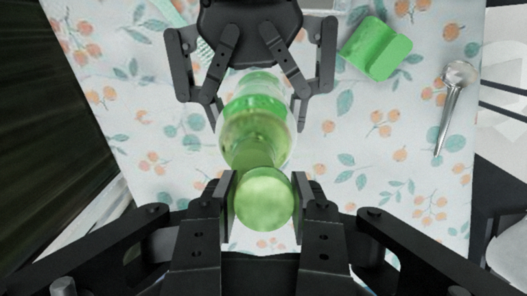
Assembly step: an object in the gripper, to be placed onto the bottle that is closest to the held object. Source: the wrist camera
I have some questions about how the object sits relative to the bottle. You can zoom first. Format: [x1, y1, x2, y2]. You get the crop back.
[200, 110, 330, 240]
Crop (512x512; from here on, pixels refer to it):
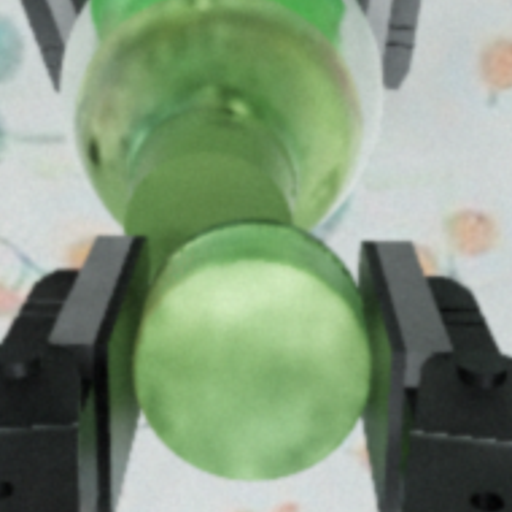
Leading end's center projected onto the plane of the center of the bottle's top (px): [255, 267]
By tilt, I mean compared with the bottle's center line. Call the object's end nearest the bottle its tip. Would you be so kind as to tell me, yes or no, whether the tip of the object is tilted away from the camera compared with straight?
Yes
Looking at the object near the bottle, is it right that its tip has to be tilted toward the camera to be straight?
Yes
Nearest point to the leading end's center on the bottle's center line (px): [202, 285]
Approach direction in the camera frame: [0.02, -0.38, 0.92]
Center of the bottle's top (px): [208, 231]
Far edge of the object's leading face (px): [245, 426]
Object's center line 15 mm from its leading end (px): [252, 368]
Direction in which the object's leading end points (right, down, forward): [0.01, -0.21, 0.98]
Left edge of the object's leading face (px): [143, 316]
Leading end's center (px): [253, 324]
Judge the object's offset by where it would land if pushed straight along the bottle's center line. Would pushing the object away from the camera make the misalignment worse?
Yes
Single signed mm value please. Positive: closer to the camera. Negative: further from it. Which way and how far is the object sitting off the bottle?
-5.5
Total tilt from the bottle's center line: 10 degrees
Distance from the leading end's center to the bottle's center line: 9.2 mm
